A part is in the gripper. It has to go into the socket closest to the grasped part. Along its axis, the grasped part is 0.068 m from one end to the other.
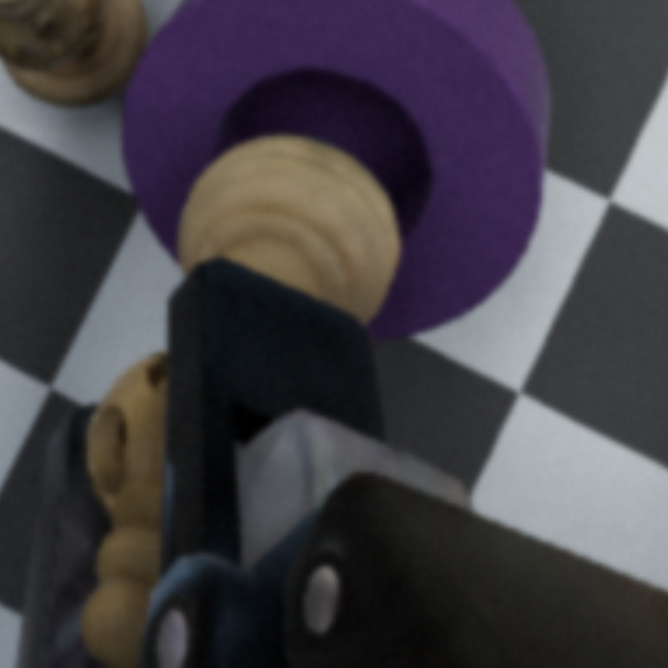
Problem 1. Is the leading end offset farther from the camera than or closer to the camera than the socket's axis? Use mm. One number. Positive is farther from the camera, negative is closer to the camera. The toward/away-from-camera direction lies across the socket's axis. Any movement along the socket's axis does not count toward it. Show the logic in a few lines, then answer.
Leading end at (294, 225), socket at (320, 170)
Gap along the axis ≈ 10.0 mm
Pushed straight in, it lands at (310, 186)
Its miss has a component of 18.9 px farther from the camera
Scale that way ≈ 5.95 px/mm
Offset = 18.9 / 5.95 = 3.2 mm
So: 3.2

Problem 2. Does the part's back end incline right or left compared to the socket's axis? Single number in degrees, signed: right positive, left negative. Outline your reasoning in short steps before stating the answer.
Leading end at (294, 225)
50 mm back along its center line: (176, 501)
If it were straight, that would be at (183, 502)
The difference has a component of 7.0 px left
At about 10.22 px/mm, that's 7.0 / 10.22 = 0.7 mm
Its back end leans asin(0.7 / 50) = 1° that way, so its leading end points right
So: -1

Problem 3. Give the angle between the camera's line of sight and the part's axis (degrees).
36

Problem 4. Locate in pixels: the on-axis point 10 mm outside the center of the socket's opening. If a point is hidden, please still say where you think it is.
(305, 208)
